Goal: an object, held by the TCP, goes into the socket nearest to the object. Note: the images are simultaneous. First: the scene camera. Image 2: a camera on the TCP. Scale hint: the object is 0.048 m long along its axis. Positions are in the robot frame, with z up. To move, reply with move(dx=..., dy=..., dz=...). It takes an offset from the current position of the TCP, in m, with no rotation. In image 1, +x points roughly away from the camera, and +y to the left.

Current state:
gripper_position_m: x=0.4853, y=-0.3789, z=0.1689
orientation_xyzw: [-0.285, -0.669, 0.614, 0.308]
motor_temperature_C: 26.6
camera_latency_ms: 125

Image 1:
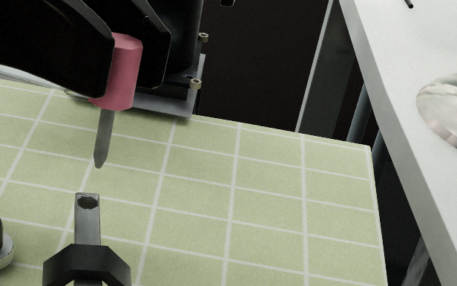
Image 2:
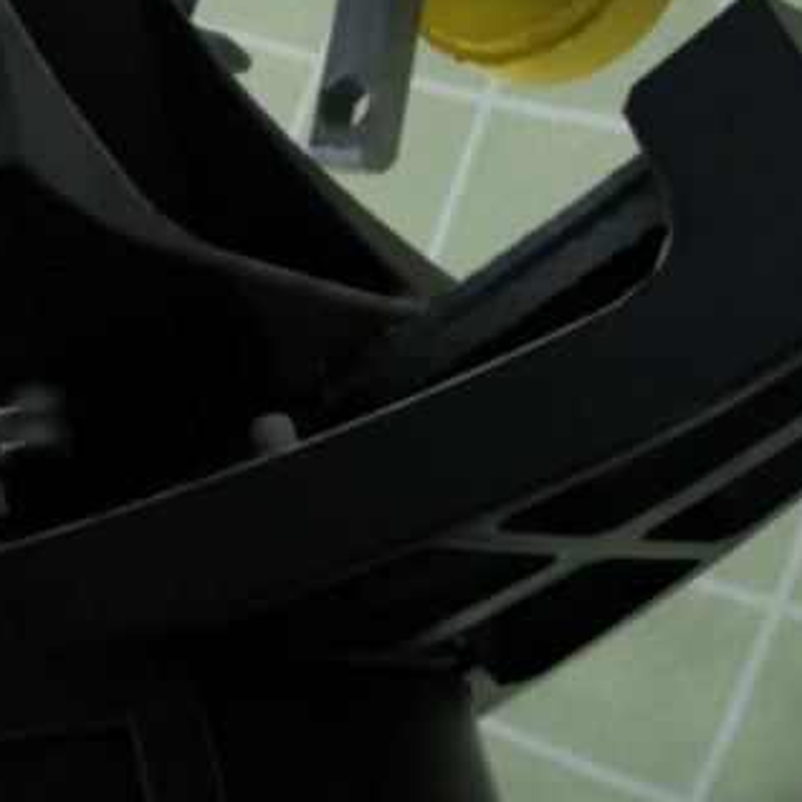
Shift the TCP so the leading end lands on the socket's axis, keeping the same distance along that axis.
move(dx=0.0000, dy=0.0025, dz=0.0000)
